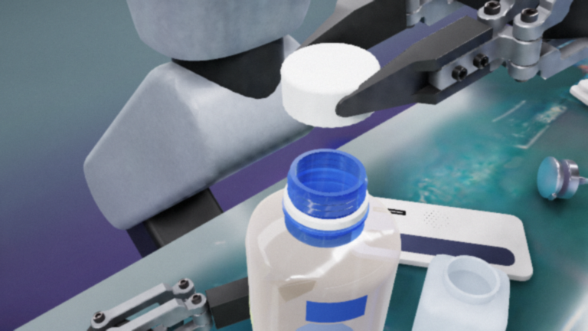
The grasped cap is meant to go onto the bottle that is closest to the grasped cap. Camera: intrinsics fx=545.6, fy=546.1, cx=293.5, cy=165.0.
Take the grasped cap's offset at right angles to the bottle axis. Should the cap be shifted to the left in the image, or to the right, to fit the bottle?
It should be shifted to the right.
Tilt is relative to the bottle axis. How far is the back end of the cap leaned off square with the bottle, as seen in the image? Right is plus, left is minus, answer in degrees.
-4°
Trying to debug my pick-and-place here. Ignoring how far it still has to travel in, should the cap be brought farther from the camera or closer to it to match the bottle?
Closer
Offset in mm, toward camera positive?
-13.3 mm
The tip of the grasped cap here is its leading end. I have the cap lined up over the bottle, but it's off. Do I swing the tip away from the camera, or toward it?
Toward the camera.
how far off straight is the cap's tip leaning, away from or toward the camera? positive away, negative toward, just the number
+2°
